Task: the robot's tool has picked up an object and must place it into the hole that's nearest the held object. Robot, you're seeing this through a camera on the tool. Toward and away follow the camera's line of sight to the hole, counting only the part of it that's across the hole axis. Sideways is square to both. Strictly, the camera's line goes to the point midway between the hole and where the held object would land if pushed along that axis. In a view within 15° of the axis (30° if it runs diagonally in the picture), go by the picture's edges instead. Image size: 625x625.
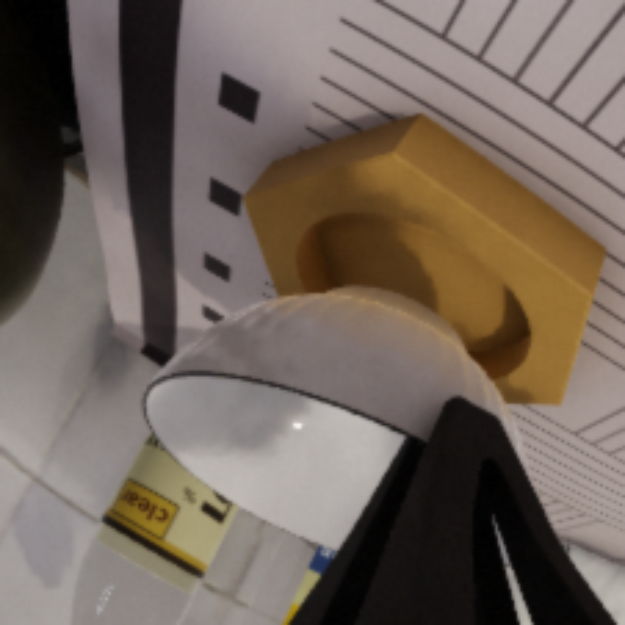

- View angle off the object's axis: 57 deg
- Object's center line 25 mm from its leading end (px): [361, 408]
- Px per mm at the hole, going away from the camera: 1.6
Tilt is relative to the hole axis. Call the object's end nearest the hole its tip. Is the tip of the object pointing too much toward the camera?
No
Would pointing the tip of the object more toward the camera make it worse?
No
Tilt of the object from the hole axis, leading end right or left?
Left
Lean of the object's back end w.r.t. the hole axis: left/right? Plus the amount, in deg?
4 deg right
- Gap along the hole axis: 12.5 mm
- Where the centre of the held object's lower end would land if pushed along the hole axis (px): [401, 314]
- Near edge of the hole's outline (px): [446, 237]
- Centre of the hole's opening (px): [408, 308]
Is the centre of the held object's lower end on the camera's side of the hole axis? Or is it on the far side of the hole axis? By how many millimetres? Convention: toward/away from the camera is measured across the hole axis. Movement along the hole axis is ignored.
5.3 mm to the far side
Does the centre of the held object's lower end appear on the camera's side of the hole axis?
No
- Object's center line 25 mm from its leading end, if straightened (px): [354, 408]
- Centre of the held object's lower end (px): [386, 344]
